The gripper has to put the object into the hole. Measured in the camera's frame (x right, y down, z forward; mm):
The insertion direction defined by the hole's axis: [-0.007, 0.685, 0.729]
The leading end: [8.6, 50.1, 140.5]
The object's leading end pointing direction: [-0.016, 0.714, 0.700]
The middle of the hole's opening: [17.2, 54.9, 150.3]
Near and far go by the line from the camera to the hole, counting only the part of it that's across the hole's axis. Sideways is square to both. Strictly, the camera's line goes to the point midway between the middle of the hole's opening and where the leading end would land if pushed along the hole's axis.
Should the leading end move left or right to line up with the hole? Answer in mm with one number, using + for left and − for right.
-8

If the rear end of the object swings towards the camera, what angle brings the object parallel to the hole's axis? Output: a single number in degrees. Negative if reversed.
2

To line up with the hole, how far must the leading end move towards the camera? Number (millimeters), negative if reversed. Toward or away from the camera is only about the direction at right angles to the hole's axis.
-5
